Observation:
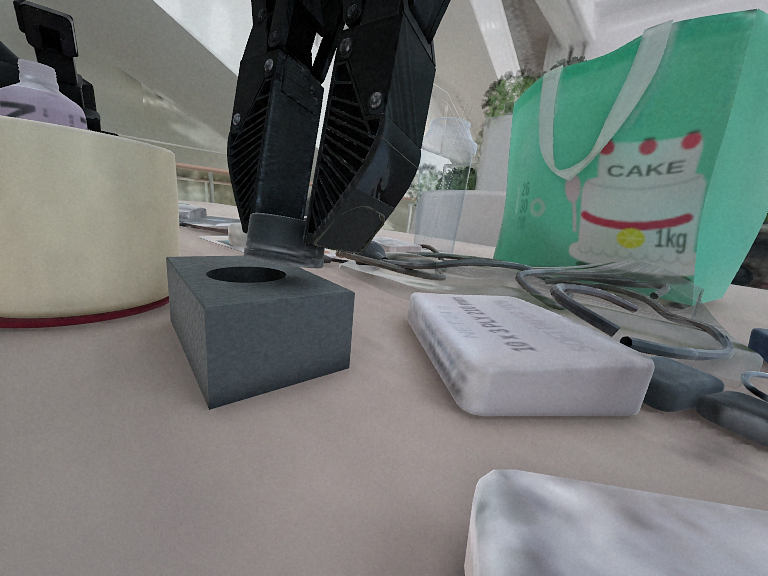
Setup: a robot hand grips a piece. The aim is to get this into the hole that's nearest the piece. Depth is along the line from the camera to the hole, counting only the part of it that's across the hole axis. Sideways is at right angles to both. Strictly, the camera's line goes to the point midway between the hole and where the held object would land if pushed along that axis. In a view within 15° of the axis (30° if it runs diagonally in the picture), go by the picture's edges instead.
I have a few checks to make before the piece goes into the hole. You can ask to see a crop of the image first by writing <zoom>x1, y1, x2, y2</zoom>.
<zoom>130, 120, 430, 420</zoom>
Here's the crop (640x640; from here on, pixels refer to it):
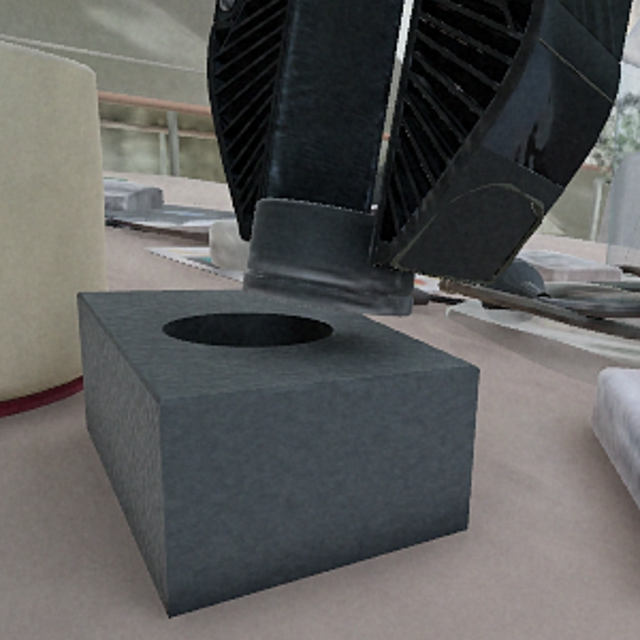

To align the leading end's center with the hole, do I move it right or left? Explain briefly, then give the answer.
Leading end at [330, 304], hole at [252, 328]
Gap along the axis ≈ 8.5 mm
Pushed straight in, it lands at [329, 347]
Its miss has a component of 77.2 px right
Scale that way ≈ 5.36 px/mm
Offset = 77.2 / 5.36 = 14.4 mm
So: left

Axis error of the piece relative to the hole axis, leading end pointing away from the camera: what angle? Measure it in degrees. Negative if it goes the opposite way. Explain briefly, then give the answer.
If it were straight, the piece would be seen about 79° from end-on
It's seen about 86° from end-on
Its upper end leans 86 - 79 = 7° farther from the camera, so its leading end points closer to the camera
So: -7

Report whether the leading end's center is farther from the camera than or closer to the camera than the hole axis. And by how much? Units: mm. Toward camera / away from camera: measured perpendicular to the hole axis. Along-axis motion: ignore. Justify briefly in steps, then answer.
Leading end at [330, 304], hole at [252, 328]
Gap along the axis ≈ 8.5 mm
Pushed straight in, it lands at [329, 347]
Its miss has a component of 18.5 px closer to the camera
Scale that way ≈ 1.15 px/mm
Offset = 18.5 / 1.15 = 16.1 mm
So: 16.1 mm closer

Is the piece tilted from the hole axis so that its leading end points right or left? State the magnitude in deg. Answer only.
6° left

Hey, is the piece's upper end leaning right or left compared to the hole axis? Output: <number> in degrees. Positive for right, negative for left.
6

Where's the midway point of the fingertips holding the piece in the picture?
[340, 267]

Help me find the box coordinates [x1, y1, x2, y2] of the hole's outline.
[161, 312, 333, 347]

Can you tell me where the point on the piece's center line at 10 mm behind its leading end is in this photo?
[336, 251]

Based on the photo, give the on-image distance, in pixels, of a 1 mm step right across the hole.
5.3

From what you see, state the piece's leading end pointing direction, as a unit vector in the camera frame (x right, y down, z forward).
[-0.16, 0.98, 0.10]

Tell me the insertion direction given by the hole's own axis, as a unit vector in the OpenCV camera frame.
[-0.09, 0.97, 0.24]
